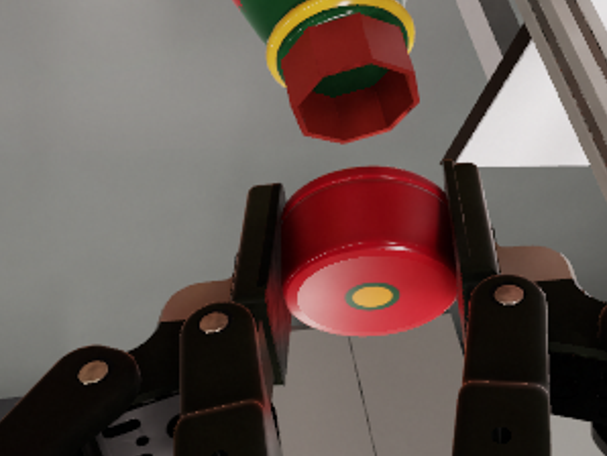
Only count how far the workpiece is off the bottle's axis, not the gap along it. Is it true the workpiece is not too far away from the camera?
No
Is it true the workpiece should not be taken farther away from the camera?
Yes
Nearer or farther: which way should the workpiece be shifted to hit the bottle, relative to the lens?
Nearer
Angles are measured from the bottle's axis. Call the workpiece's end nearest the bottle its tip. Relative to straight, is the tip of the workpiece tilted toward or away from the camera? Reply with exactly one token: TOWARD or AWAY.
AWAY
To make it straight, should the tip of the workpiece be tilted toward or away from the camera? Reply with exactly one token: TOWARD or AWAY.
TOWARD
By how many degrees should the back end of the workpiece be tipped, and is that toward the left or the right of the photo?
8°, toward the right.
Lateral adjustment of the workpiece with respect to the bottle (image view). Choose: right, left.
Right
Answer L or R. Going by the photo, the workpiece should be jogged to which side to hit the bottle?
R
